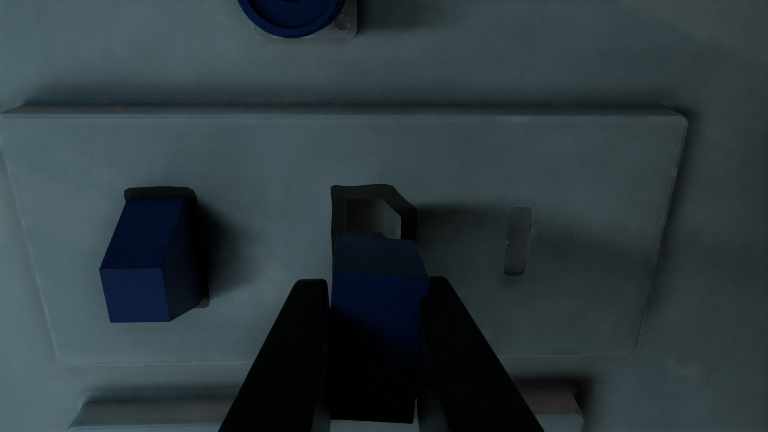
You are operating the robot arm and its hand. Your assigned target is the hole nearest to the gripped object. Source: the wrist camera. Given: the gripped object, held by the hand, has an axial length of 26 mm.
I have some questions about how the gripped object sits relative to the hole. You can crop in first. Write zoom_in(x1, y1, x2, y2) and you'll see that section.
zoom_in(210, 122, 520, 432)
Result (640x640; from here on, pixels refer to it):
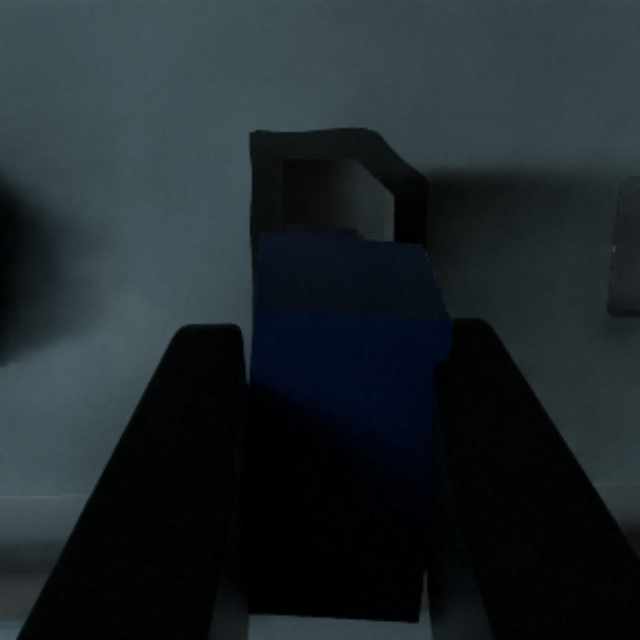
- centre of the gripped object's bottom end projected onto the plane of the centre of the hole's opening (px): [323, 284]
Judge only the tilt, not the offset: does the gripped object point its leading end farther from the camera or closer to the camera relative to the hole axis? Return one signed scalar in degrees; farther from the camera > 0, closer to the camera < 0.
8
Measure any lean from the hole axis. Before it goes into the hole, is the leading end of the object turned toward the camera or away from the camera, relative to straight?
away
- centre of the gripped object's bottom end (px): [325, 319]
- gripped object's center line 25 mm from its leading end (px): [332, 463]
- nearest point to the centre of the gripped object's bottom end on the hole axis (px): [340, 288]
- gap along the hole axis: 0.6 cm
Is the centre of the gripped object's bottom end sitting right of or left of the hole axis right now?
left
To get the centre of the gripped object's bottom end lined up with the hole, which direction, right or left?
right
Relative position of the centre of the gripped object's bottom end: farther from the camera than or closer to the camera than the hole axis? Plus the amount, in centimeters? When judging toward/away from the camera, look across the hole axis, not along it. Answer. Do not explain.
farther, 0.3 cm
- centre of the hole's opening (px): [338, 254]
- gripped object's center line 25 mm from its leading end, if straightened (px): [335, 509]
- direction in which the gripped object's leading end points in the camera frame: [-0.05, -0.26, 0.97]
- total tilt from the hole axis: 8°
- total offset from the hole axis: 0.3 cm
